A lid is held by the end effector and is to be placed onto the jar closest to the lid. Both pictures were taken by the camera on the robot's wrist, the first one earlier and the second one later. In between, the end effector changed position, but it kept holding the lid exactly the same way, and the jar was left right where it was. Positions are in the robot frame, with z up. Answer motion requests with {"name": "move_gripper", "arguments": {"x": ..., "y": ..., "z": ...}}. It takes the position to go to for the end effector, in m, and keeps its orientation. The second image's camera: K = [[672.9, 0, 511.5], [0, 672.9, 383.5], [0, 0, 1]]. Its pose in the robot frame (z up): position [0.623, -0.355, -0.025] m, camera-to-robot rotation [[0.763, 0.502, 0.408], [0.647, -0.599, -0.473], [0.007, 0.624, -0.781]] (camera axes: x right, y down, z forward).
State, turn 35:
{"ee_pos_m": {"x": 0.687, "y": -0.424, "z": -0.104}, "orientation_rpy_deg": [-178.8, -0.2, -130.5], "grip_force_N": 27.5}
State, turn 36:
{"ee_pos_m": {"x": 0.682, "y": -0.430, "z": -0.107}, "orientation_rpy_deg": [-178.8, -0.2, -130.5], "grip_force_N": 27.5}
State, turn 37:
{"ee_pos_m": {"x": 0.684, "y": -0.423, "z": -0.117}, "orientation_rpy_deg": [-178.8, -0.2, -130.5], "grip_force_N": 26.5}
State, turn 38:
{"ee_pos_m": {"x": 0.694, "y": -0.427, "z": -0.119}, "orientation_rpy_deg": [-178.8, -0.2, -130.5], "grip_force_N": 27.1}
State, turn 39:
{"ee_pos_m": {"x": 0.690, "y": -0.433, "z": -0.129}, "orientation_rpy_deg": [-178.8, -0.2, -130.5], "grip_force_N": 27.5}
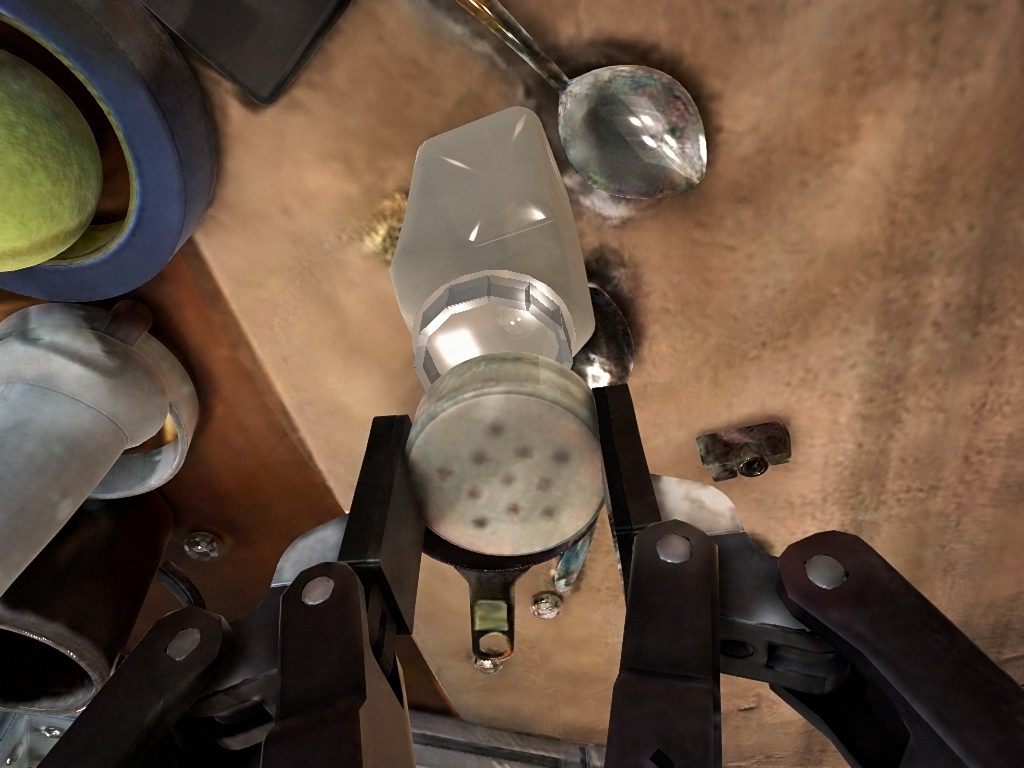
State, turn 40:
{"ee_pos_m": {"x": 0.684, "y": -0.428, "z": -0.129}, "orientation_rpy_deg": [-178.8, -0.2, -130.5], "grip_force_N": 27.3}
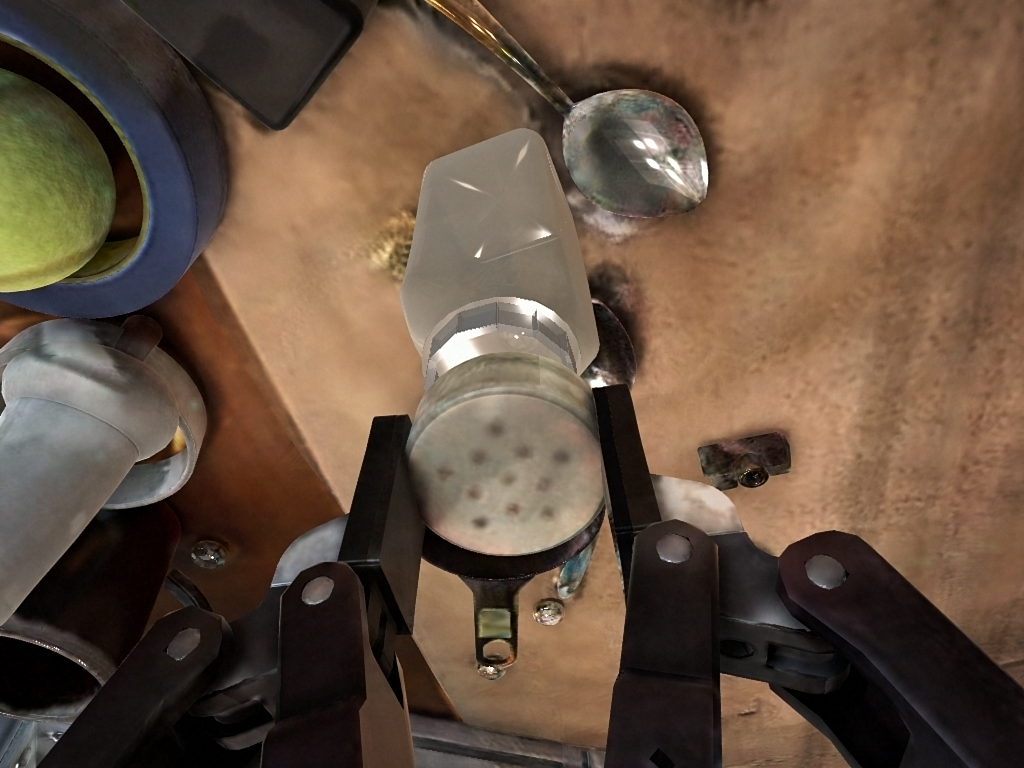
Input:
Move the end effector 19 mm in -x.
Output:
{"name": "move_gripper", "arguments": {"x": 0.665, "y": -0.428, "z": -0.129}}
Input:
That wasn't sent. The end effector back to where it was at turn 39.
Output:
{"name": "move_gripper", "arguments": {"x": 0.690, "y": -0.433, "z": -0.129}}
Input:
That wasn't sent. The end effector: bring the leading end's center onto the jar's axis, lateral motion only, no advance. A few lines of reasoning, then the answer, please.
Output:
Now at {"x": 0.684, "y": -0.428, "z": -0.129}
Move by {"x": -0.002, "y": -0.001, "z": 0.000}
x: 0.684 - 0.002 = 0.682
y: -0.428 - 0.001 = -0.429
z: -0.129 + 0.000 = -0.129
Final answer: {"name": "move_gripper", "arguments": {"x": 0.682, "y": -0.429, "z": -0.129}}
